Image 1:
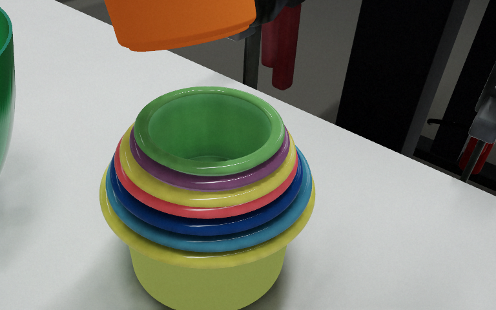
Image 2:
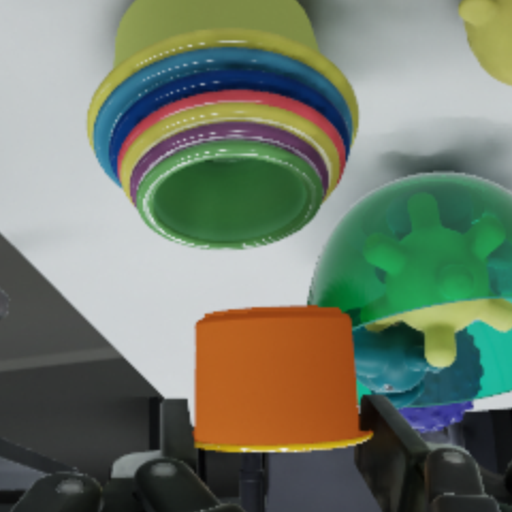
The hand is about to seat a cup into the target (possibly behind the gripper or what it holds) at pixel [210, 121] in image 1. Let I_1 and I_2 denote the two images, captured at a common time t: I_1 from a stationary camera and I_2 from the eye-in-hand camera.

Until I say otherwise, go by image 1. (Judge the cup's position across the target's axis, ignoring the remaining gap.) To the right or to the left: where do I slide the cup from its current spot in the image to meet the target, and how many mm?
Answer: To the right, 6.7 mm

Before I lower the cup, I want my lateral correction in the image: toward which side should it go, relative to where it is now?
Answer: The right.

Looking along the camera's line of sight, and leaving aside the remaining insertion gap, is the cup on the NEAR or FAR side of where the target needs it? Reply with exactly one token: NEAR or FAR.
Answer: NEAR

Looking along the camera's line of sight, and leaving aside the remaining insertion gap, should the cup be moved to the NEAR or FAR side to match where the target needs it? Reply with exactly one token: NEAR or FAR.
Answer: FAR

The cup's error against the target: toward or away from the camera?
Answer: Toward

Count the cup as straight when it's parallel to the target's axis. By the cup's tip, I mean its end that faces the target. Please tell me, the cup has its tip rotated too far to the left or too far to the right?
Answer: Too far to the right.

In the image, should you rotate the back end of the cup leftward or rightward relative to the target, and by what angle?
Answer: Rightward, 11°

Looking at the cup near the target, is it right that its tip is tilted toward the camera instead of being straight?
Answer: Yes
